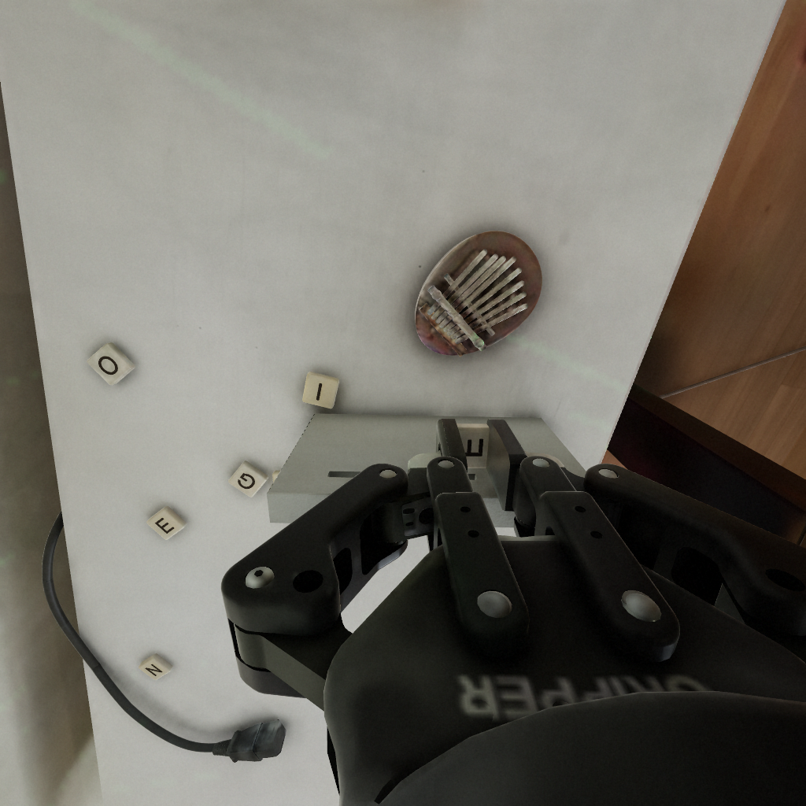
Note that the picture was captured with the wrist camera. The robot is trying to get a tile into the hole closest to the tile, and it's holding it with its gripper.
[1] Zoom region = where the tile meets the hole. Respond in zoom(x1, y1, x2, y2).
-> zoom(380, 390, 510, 520)
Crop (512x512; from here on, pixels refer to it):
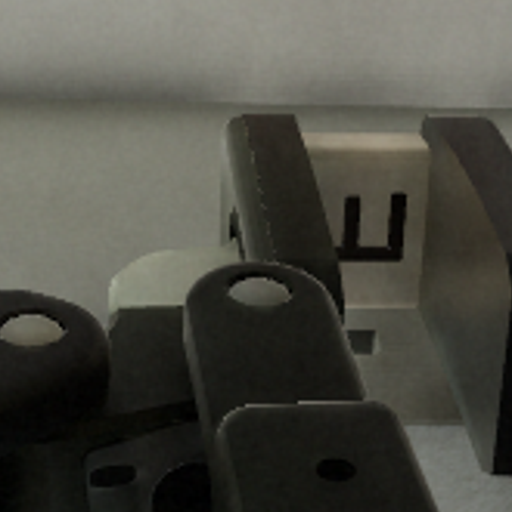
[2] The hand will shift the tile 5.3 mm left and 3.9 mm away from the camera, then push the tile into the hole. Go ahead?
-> Yes. It's already straight, so go ahead.
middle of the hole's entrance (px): (292, 340)
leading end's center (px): (343, 300)
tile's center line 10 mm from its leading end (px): (348, 219)
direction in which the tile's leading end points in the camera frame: [0.00, 0.95, 0.33]
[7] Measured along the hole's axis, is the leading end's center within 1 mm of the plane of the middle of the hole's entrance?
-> no
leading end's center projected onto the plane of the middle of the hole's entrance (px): (338, 363)
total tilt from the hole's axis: 1°
